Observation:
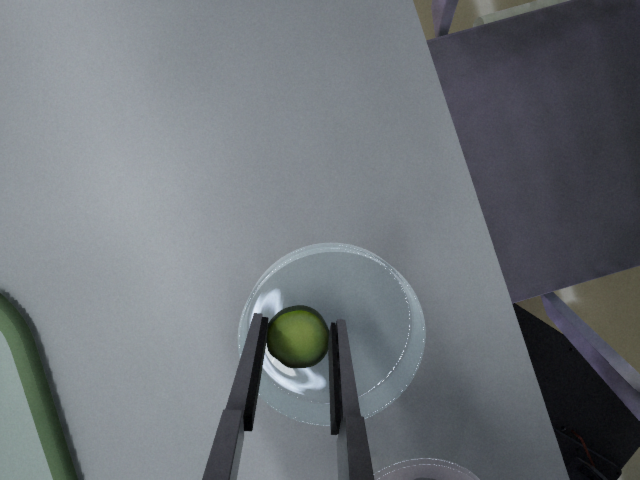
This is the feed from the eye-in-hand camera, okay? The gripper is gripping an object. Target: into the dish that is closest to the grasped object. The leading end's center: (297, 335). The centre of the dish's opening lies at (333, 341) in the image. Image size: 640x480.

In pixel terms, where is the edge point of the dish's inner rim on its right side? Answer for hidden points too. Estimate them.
(422, 330)

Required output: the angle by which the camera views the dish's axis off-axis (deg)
27.4 degrees

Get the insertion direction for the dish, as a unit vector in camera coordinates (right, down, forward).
[-0.06, -0.15, 0.99]

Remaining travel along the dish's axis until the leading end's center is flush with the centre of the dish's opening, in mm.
4 mm

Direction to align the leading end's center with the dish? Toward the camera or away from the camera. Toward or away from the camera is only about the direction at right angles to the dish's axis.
away

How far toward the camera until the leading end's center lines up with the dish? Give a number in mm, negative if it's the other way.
-7

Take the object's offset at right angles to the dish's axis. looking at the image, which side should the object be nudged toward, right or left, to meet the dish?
right

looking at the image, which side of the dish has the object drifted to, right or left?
left

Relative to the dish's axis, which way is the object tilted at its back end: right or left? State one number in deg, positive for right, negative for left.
-0.2
